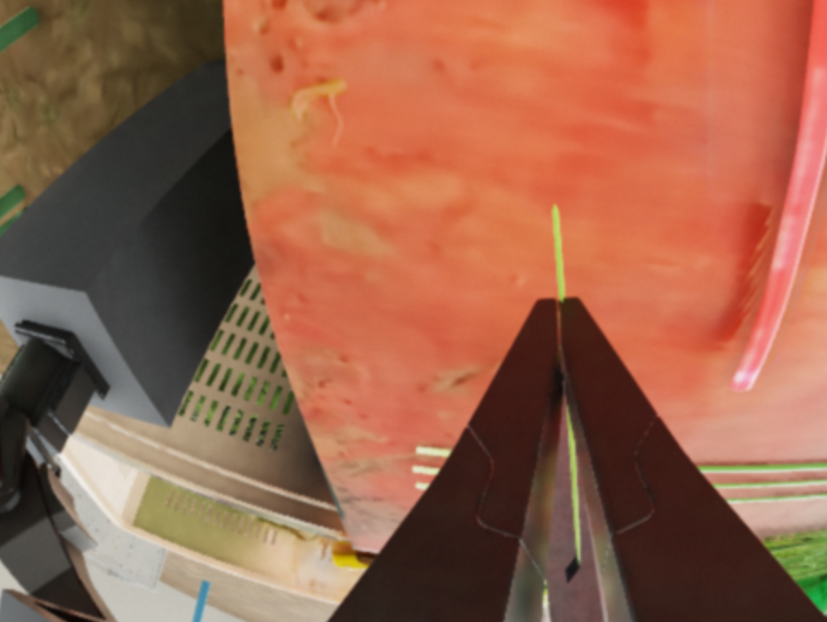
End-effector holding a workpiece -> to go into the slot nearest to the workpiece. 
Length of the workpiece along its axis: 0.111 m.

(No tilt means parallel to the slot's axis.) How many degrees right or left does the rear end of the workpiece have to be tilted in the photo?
15° left.

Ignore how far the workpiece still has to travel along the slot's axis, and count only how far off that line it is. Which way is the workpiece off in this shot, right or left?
It's off to the right.

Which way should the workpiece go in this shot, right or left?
It should go left.

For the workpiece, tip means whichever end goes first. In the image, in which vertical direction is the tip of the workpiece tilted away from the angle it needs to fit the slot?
Down

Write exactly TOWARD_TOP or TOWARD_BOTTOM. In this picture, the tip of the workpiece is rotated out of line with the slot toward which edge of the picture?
TOWARD_BOTTOM
